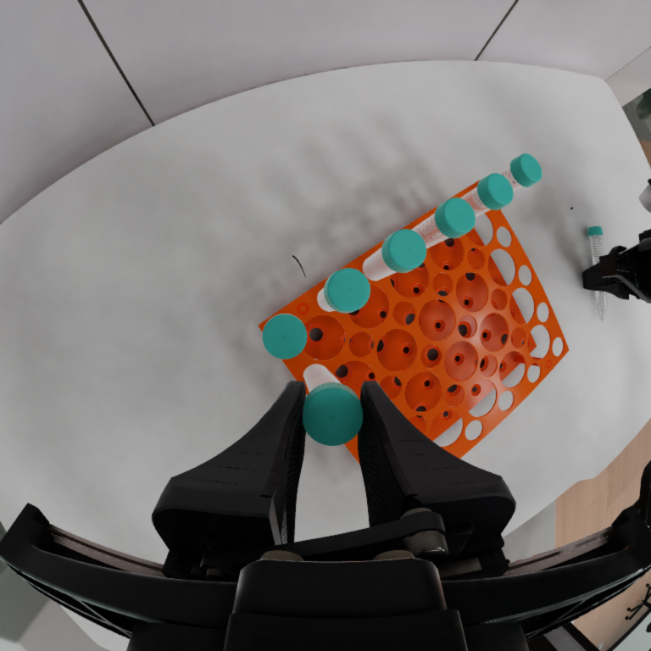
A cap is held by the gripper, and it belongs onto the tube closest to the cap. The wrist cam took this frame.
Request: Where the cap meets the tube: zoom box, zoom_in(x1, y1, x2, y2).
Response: zoom_in(270, 350, 380, 460)
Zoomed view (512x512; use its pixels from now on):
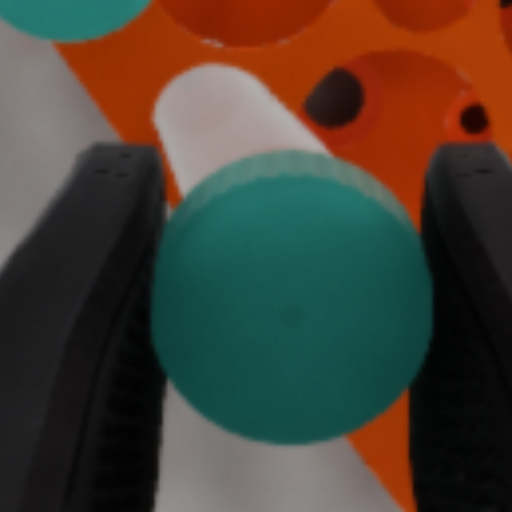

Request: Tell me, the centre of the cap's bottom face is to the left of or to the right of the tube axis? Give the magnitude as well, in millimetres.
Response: 4 mm left

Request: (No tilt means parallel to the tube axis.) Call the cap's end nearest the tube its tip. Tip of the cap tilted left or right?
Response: Right

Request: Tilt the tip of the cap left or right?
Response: Left

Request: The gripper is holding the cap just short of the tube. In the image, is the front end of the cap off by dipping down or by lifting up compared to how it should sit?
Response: down

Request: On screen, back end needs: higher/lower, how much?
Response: Lower, 3°

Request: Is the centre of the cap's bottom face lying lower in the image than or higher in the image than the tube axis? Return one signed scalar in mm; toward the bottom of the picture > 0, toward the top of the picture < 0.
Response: -4

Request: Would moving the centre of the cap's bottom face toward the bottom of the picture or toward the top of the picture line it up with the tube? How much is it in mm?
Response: 4 mm down

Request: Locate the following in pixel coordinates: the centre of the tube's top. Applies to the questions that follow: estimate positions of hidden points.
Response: (284, 226)

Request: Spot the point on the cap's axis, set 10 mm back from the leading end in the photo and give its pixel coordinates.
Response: (292, 314)

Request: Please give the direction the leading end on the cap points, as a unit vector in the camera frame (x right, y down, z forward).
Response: [0.00, 0.04, 1.00]

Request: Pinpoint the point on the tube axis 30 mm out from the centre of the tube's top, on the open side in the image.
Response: (335, 314)

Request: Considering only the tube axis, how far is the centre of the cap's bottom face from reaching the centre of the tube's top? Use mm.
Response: 33 mm

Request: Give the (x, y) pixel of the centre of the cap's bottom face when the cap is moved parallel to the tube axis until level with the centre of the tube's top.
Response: (242, 191)
